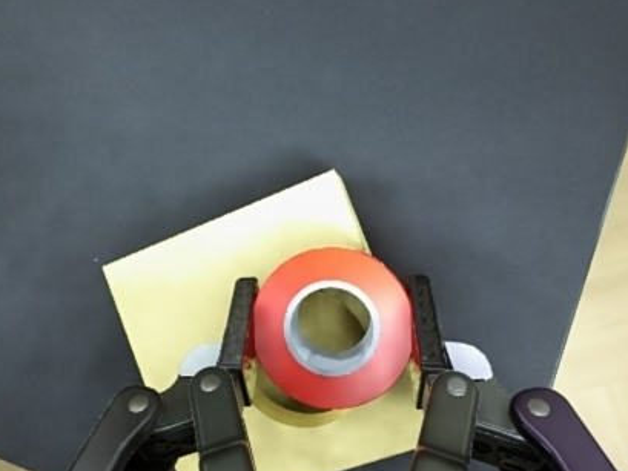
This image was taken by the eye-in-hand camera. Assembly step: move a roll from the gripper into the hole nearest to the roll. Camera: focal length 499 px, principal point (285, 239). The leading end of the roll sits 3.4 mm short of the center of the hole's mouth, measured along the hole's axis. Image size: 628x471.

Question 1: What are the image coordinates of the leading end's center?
(334, 315)
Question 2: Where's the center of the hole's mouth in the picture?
(300, 357)
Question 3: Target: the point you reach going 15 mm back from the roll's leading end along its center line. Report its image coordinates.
(332, 323)
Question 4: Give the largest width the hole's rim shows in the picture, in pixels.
142
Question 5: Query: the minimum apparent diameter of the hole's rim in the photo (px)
135
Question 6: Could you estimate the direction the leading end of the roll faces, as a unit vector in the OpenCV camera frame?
[0.13, -0.01, 0.99]
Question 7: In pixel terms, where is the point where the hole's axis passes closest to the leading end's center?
(298, 360)
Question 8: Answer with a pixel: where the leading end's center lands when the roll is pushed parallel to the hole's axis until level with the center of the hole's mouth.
(334, 314)
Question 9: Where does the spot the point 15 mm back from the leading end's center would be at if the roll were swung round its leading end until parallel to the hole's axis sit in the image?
(329, 323)
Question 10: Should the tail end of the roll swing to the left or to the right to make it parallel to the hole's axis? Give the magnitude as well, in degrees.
4 deg left
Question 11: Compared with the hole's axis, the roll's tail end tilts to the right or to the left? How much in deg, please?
4 deg right
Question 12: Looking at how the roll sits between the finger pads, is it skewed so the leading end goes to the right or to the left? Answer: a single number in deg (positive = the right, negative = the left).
1
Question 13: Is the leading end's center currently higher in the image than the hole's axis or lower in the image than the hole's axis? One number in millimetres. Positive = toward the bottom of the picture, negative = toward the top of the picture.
-17
